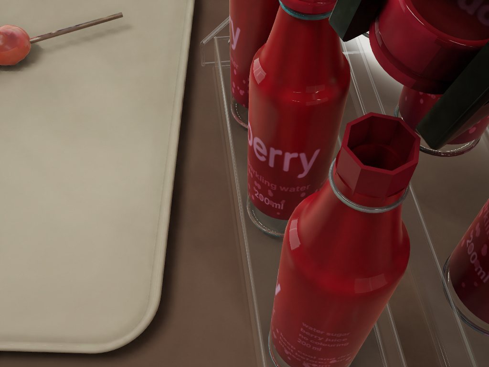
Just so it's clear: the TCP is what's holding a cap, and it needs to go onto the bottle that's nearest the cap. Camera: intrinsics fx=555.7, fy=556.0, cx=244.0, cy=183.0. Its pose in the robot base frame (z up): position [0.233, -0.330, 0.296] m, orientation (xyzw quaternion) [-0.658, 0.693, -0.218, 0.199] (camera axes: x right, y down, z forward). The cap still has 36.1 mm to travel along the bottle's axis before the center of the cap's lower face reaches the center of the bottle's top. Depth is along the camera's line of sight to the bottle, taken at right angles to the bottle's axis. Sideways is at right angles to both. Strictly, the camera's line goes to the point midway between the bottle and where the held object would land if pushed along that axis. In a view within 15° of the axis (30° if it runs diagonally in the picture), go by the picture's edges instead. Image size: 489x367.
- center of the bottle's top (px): (381, 142)
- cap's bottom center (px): (425, 44)
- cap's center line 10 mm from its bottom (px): (444, 17)
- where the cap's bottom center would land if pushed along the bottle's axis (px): (392, 136)

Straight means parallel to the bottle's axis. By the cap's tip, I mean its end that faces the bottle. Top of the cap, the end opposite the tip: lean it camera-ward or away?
Away

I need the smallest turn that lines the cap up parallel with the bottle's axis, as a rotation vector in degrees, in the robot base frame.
[-7, 11, 0]

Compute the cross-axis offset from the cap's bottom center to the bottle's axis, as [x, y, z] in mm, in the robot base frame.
[-2.1, 3.6, 0.0]

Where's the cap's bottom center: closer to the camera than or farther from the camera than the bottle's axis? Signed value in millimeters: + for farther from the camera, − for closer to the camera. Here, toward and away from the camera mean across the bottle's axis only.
3

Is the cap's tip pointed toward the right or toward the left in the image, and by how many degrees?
Toward the left, 11°

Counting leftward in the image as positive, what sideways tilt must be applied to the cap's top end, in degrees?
11°

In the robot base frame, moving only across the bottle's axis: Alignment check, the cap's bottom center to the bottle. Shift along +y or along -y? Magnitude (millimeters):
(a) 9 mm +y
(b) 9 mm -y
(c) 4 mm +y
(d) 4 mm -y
c
